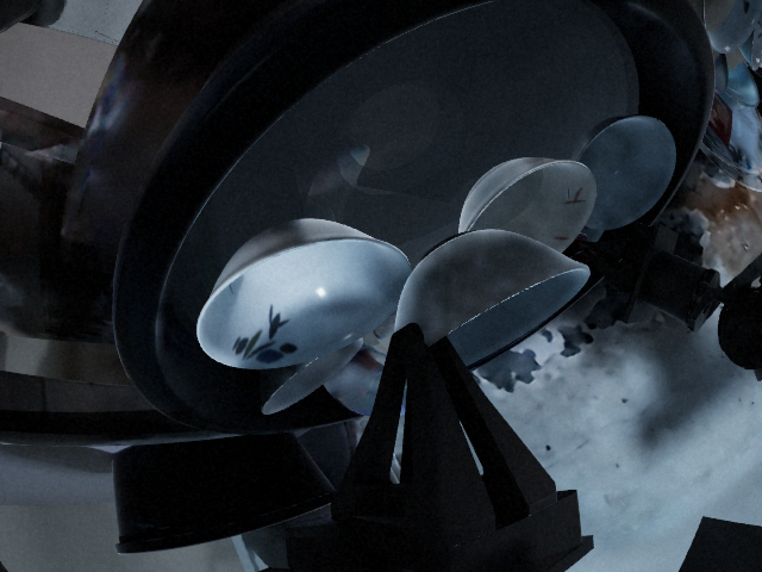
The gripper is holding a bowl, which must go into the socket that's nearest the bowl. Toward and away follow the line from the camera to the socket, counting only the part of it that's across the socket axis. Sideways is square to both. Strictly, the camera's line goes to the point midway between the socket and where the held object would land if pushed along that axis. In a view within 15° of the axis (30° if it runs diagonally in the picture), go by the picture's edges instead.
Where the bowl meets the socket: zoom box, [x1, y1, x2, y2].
[200, 70, 590, 460]
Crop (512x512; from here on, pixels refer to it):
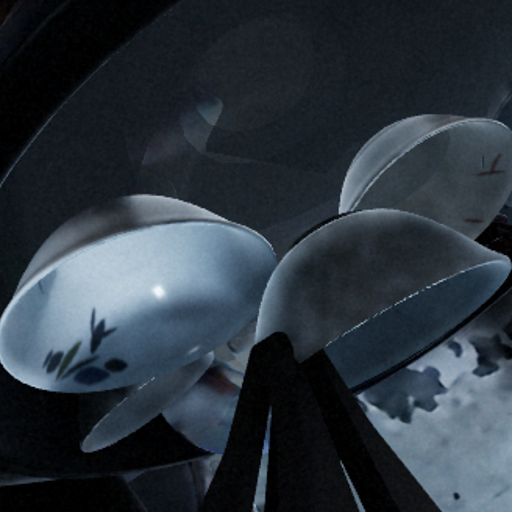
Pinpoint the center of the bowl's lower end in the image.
(329, 245)
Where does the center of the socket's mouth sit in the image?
(268, 94)
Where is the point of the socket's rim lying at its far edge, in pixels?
(300, 141)
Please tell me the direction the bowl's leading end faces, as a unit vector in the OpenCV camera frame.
[-0.38, -0.82, 0.43]
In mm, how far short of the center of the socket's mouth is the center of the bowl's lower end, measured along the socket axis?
74 mm
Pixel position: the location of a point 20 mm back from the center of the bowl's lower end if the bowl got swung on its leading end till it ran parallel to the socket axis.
(354, 284)
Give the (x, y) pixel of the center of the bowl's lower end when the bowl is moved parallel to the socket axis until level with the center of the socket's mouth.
(251, 131)
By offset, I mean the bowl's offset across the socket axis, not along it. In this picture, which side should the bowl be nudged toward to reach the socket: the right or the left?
It should be nudged toward the right.
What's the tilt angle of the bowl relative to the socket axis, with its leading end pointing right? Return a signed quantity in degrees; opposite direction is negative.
2
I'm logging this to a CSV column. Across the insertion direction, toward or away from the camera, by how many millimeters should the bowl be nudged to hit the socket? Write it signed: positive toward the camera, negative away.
14
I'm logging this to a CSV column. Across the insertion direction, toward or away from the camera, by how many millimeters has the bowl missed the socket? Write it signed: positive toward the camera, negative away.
-14
